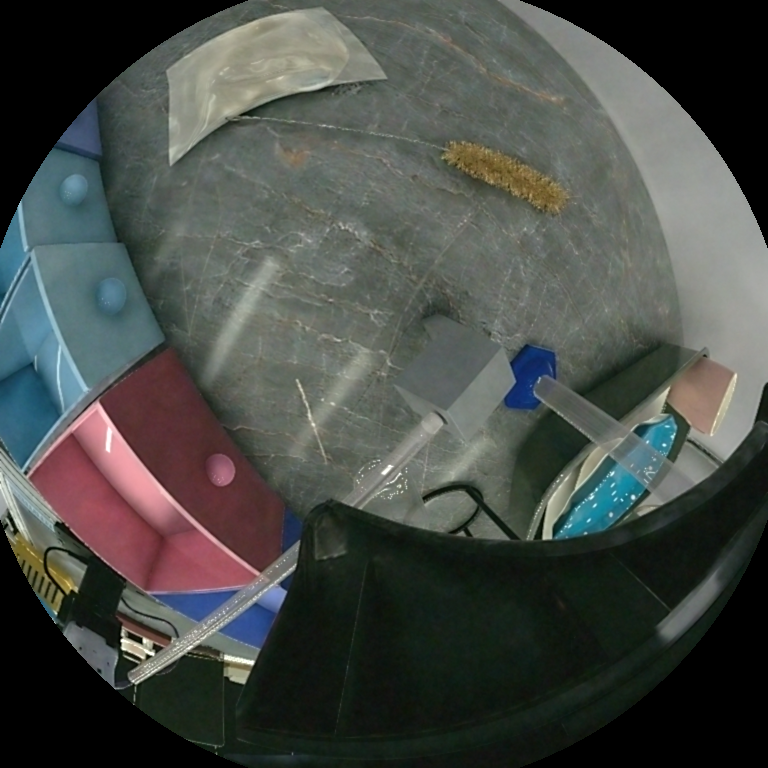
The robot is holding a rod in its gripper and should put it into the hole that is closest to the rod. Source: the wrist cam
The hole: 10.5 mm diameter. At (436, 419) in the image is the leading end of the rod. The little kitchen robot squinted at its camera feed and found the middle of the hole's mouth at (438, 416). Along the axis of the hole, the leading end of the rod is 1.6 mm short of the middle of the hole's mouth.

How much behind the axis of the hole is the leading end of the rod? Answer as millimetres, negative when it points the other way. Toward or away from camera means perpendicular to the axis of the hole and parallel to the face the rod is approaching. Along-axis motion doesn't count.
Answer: +0.4
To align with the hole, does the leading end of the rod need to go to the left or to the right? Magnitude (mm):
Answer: Left, 0.1 mm
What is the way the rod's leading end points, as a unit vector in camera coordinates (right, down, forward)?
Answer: [0.69, -0.62, 0.37]
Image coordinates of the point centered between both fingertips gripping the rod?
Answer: (354, 508)
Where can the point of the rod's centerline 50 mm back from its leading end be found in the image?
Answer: (345, 510)
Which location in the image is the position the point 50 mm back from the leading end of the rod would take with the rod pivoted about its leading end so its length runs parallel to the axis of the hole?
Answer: (348, 508)
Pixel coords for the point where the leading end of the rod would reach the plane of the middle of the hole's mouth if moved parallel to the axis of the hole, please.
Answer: (438, 416)
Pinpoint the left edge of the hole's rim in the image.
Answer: (428, 407)
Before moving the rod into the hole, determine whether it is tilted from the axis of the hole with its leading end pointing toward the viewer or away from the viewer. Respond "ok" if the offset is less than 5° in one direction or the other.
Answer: Away
